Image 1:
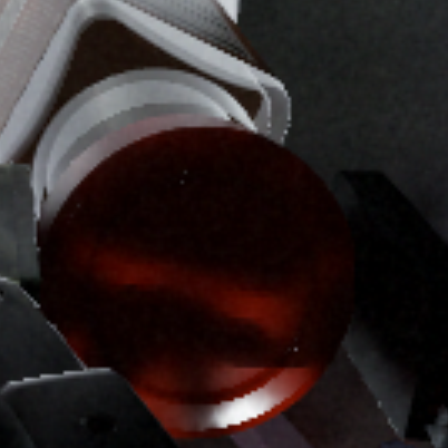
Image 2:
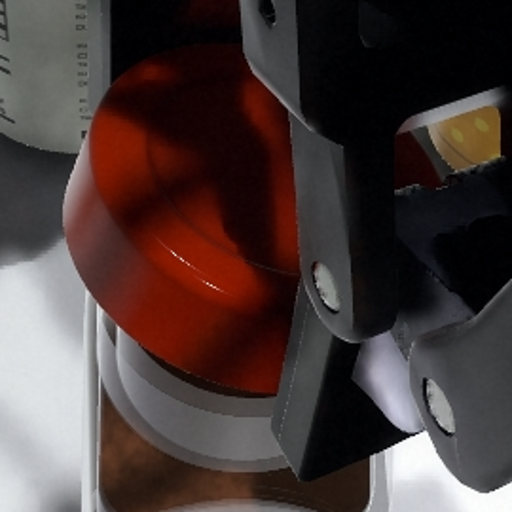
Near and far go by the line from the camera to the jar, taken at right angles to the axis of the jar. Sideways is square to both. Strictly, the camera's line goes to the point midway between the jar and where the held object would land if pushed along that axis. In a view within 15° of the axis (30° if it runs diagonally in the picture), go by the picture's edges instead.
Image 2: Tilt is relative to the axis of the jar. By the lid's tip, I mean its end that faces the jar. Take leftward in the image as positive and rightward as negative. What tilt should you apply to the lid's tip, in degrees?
-13°
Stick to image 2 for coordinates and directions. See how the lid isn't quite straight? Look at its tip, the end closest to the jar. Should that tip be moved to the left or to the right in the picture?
Right
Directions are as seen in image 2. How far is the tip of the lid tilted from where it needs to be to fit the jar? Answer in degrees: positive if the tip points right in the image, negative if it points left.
-13°
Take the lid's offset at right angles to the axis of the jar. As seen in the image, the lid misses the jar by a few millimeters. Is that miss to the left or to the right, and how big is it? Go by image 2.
To the left, 1.2 mm
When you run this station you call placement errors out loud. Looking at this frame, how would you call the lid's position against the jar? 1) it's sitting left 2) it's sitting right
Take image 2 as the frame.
1
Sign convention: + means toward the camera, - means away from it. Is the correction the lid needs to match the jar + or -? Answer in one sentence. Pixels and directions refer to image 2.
The correction is -.
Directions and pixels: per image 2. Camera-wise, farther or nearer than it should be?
Nearer
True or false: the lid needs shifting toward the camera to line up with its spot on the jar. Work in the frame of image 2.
False
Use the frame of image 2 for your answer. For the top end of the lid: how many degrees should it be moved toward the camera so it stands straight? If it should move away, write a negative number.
+9°
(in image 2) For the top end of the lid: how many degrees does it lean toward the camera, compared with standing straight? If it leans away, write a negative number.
-9°
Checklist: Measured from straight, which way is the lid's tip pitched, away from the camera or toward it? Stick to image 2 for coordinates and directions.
The tip is pitched 9° toward the camera.
